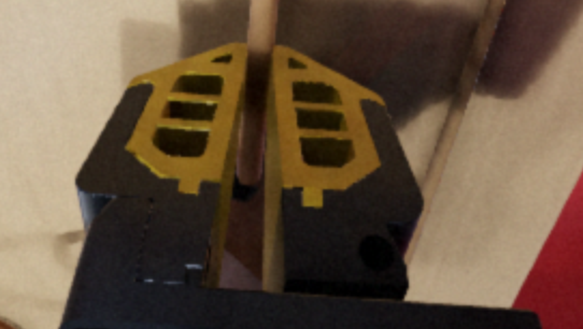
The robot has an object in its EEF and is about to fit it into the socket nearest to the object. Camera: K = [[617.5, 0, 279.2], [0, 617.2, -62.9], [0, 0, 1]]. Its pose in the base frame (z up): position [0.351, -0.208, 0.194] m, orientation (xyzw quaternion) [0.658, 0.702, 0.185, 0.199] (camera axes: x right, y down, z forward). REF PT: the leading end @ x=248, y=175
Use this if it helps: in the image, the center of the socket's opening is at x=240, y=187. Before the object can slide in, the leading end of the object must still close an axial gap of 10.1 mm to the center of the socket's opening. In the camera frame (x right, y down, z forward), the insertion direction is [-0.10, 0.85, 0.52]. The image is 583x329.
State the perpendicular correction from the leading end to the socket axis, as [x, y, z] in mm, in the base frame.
[-0.1, -2.0, -3.1]

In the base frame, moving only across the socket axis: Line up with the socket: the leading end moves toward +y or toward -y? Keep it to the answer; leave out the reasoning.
-y

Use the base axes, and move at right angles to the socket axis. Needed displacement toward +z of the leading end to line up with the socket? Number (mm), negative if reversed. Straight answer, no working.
-3.1

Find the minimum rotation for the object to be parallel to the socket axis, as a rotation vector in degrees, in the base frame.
[0, 0, -1]

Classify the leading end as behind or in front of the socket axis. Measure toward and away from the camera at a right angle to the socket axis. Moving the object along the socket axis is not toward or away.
in front

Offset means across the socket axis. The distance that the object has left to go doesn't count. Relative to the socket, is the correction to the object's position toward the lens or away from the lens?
Away from the lens
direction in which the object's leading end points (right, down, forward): [-0.09, 0.85, 0.52]
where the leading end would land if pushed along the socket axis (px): x=246, y=196
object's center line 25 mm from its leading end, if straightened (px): x=255, y=118
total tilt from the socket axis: 0.8 degrees
